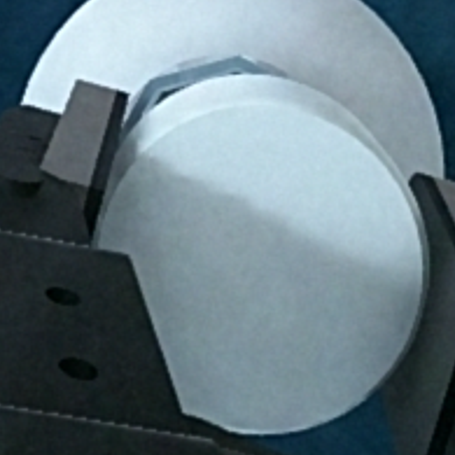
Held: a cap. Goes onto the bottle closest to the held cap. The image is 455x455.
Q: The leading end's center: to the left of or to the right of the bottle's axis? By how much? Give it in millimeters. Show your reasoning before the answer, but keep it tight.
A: Leading end at (250, 226), bottle at (225, 178)
Gap along the axis ≈ 5.7 mm
Pushed straight on, it lands at (249, 223)
Its miss has a component of 22.5 px to the right
Scale that way ≈ 8.19 px/mm
Offset = 22.5 / 8.19 = 2.7 mm
So: Right, 2.7 mm
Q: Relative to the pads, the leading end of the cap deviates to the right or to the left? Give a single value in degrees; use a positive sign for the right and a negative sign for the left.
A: 1
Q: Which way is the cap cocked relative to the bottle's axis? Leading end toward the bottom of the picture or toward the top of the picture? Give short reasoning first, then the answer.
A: Leading end at (250, 226)
10 mm back along its center line: (254, 247)
If it were straight, that would be at (252, 233)
The difference has a component of 14.5 px toward the bottom of the picture
At about 9.32 px/mm, that's 14.5 / 9.32 = 1.6 mm
Its rear end leans asin(1.6 / 10) = 9° that way, so its leading end points toward the top of the picture
So: Up
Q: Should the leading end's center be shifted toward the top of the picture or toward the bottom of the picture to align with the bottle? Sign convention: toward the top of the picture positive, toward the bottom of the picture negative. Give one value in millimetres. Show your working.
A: Leading end at (250, 226), bottle at (225, 178)
Gap along the axis ≈ 5.7 mm
Pushed straight on, it lands at (249, 223)
Its miss has a component of 44.5 px toward the bottom of the picture
Scale that way ≈ 8.36 px/mm
Offset = 44.5 / 8.36 = 5.3 mm
So: 5.3
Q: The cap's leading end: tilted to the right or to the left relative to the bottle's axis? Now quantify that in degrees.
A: Left, 1°
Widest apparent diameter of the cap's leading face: 310 px
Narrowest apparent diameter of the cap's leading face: 301 px
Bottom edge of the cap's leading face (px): (252, 380)
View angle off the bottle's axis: 2°
